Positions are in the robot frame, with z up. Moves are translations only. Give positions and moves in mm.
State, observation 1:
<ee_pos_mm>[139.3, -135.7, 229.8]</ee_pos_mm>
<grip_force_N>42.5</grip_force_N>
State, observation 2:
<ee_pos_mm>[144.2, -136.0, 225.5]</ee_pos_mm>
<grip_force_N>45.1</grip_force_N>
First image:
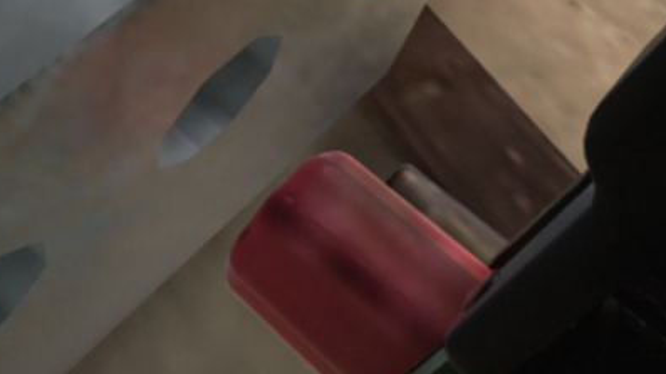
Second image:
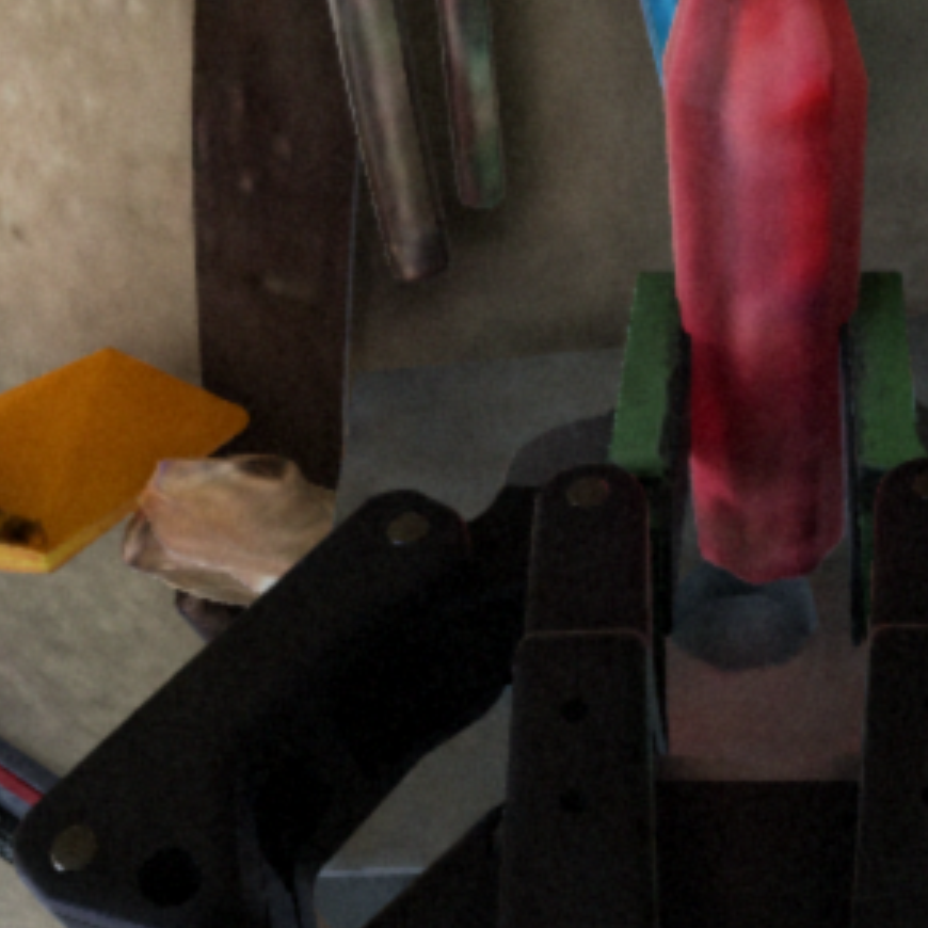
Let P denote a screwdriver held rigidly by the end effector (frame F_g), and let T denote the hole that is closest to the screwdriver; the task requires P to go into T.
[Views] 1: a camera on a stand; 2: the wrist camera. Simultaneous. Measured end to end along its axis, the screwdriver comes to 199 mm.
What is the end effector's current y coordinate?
-136.0
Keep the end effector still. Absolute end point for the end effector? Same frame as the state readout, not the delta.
[144.2, -136.0, 225.5]
